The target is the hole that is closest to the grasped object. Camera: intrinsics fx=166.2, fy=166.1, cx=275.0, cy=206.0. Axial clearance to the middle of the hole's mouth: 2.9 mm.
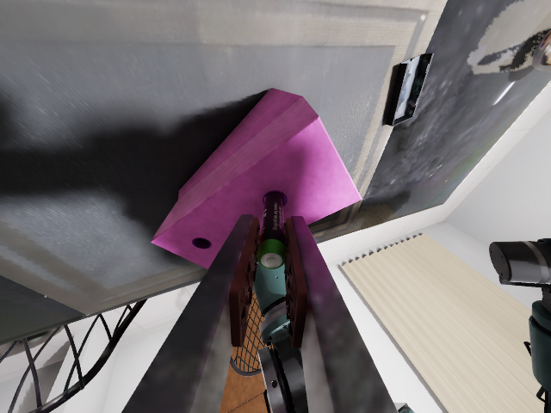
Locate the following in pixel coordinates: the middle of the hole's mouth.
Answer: (275, 200)
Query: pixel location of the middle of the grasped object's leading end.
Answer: (273, 201)
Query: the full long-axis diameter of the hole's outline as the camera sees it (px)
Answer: 22 px
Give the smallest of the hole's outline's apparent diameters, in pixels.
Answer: 17 px
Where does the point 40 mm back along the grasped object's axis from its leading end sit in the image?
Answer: (271, 253)
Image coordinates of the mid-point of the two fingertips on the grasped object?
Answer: (271, 234)
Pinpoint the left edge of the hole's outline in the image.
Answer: (264, 200)
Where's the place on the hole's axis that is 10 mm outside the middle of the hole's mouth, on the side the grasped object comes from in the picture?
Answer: (275, 211)
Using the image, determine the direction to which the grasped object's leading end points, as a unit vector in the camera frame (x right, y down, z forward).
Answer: [0.01, -0.51, 0.86]
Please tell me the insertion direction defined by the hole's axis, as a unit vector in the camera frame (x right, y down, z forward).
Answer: [-0.01, -0.66, 0.75]
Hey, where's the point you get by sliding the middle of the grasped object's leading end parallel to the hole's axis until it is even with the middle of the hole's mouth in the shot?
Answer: (273, 198)
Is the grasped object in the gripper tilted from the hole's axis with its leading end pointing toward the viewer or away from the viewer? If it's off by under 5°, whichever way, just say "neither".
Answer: away
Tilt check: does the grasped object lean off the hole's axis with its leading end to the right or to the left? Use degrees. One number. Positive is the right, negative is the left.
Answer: 1
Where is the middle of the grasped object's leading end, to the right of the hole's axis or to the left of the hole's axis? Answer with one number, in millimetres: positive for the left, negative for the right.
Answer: 1
